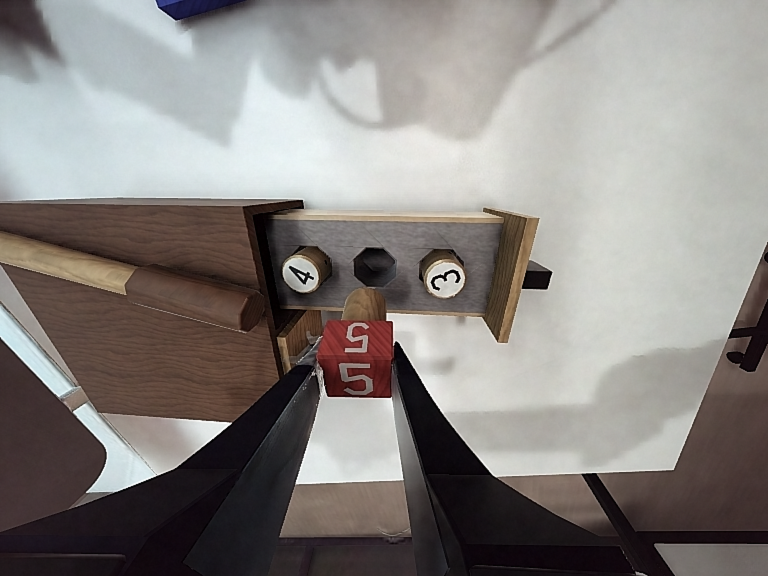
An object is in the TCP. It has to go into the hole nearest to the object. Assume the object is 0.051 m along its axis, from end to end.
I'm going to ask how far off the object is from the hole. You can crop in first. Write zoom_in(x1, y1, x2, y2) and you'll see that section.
zoom_in(270, 180, 490, 400)
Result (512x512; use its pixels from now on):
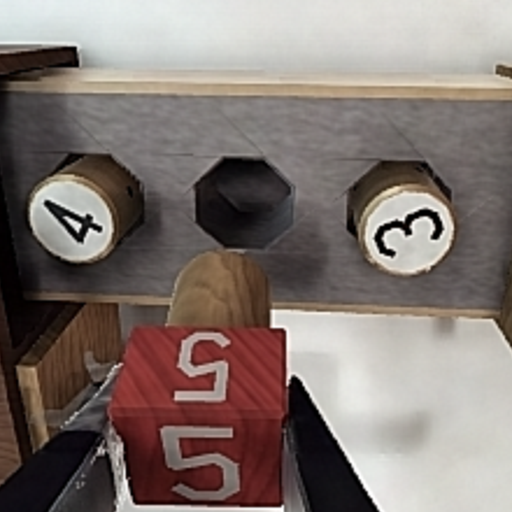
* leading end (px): [224, 282]
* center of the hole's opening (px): [244, 206]
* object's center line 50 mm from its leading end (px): [203, 460]
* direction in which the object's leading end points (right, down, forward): [0.02, -0.60, 0.80]
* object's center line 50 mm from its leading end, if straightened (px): [183, 412]
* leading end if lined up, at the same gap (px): [232, 239]
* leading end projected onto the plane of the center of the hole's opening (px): [237, 243]
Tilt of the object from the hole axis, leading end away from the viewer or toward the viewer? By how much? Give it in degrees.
toward, 12°
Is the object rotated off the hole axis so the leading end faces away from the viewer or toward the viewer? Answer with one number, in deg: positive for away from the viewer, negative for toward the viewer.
-12
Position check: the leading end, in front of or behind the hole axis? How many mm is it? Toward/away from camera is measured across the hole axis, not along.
behind, 12.0 mm
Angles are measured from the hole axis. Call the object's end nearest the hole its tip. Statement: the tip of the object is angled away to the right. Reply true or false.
false
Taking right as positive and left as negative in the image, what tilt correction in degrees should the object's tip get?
7°
